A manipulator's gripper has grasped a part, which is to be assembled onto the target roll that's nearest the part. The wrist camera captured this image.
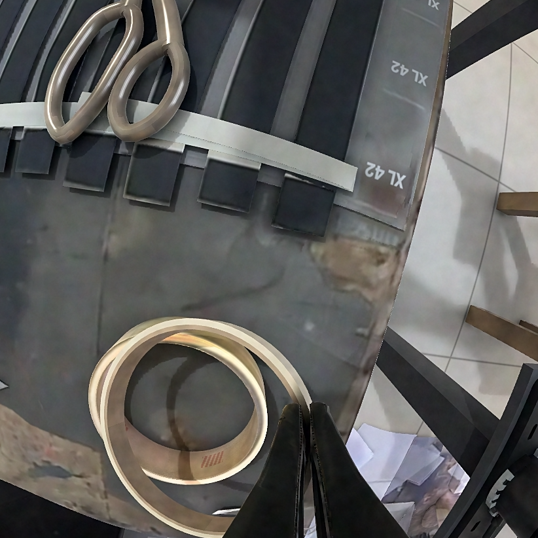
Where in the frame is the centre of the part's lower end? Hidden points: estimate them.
(205, 430)
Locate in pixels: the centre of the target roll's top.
(173, 421)
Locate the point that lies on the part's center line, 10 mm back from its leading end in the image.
(194, 438)
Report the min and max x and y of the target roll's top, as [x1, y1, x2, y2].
[88, 333, 267, 485]
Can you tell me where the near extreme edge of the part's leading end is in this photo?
(245, 328)
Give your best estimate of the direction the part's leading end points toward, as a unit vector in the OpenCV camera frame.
[0.14, 0.08, 0.99]
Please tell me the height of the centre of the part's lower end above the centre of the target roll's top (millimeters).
25.3 mm
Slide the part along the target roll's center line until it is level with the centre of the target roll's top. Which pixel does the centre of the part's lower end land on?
(211, 397)
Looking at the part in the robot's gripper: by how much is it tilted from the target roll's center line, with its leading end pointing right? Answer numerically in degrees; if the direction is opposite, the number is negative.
21
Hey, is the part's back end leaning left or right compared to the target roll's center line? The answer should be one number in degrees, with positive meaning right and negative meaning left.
-21
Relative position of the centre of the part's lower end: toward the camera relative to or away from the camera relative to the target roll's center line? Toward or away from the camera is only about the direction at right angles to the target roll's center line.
toward
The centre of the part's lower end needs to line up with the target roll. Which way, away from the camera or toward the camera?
away
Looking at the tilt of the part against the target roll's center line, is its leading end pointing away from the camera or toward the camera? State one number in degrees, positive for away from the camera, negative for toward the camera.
14
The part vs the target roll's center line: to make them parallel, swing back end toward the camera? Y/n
no
